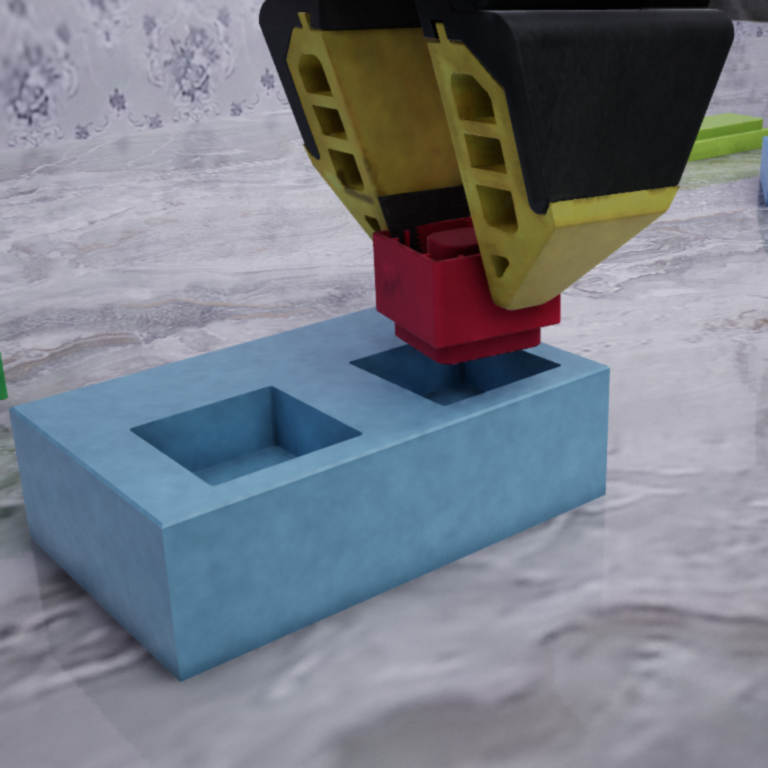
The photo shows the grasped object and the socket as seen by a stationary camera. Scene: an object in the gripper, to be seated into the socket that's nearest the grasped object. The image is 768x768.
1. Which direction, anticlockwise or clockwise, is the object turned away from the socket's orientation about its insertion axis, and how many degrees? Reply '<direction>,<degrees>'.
clockwise,12
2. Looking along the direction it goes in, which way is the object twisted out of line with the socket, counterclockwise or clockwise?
It's twisted 12° clockwise out of line.
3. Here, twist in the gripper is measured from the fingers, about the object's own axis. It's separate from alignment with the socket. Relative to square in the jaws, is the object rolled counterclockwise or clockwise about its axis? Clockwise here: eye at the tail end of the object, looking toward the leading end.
Clockwise
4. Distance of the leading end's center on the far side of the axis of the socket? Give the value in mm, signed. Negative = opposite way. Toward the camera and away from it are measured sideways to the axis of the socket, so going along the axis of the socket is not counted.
+2
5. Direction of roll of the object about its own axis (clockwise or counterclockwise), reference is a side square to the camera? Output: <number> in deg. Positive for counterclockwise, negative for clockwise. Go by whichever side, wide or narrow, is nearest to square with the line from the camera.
+28
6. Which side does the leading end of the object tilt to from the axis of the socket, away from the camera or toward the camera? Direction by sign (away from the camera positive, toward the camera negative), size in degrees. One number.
-1
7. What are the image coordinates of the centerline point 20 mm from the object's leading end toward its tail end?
(464, 255)
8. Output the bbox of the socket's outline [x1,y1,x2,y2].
[347, 327, 562, 406]
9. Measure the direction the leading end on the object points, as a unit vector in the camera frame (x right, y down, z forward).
[0.05, 0.93, 0.37]
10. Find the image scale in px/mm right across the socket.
4.3
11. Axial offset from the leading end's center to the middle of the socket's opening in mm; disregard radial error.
5 mm
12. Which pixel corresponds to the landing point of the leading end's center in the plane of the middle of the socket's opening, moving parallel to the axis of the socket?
(466, 360)
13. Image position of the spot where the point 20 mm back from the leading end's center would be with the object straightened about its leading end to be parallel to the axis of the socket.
(465, 256)
